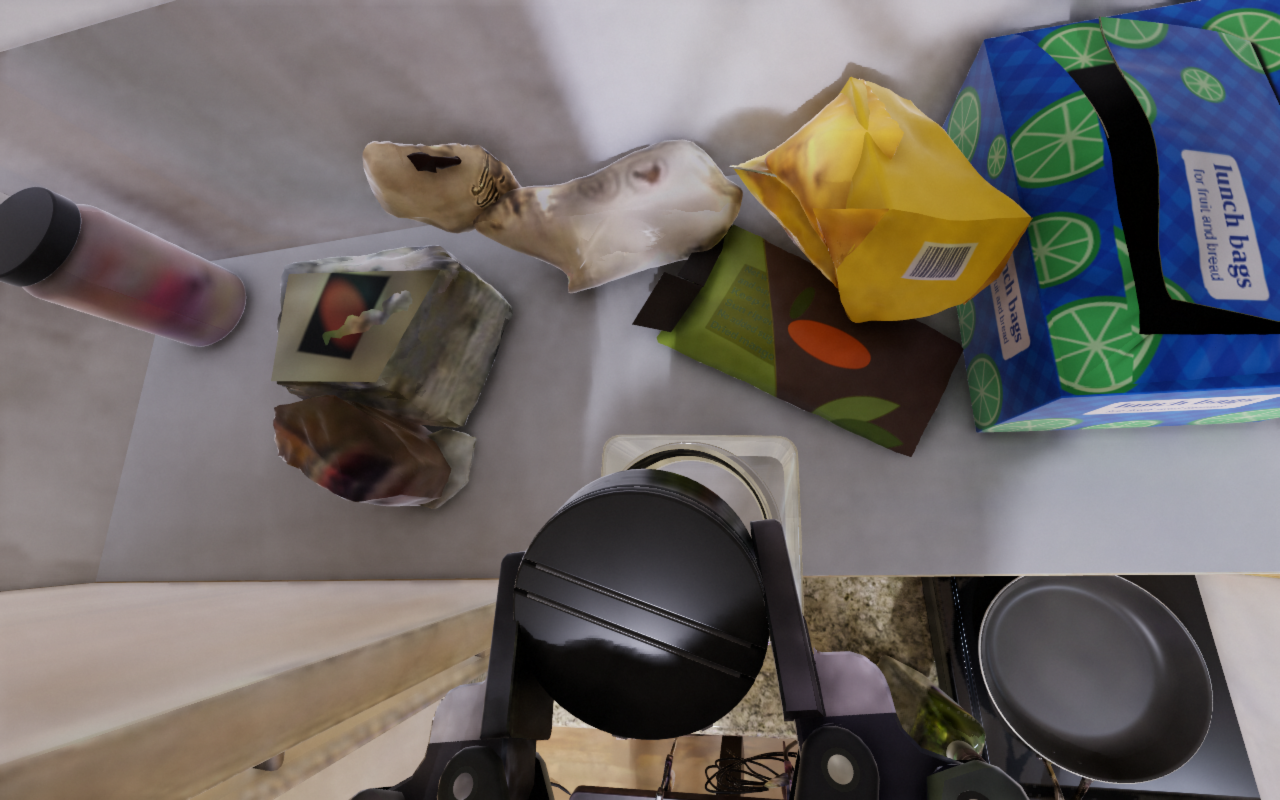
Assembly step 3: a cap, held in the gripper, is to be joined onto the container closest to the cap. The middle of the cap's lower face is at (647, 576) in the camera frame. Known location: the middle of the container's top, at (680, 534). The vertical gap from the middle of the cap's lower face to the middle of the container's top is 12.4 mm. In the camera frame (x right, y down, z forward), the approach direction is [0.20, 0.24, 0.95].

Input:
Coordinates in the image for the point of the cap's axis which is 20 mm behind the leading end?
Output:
(635, 619)
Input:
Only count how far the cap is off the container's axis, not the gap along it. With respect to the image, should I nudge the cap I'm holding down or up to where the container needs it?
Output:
up
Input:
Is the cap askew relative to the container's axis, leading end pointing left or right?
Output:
Left
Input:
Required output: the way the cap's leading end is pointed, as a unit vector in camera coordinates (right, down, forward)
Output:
[0.14, -0.09, 0.99]
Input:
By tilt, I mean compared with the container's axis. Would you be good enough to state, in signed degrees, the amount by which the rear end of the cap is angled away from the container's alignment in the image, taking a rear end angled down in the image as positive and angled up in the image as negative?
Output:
+19°
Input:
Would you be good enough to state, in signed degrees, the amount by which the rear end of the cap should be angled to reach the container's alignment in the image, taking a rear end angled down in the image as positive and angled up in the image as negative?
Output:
-19°
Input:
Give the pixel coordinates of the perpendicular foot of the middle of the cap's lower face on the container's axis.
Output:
(674, 536)
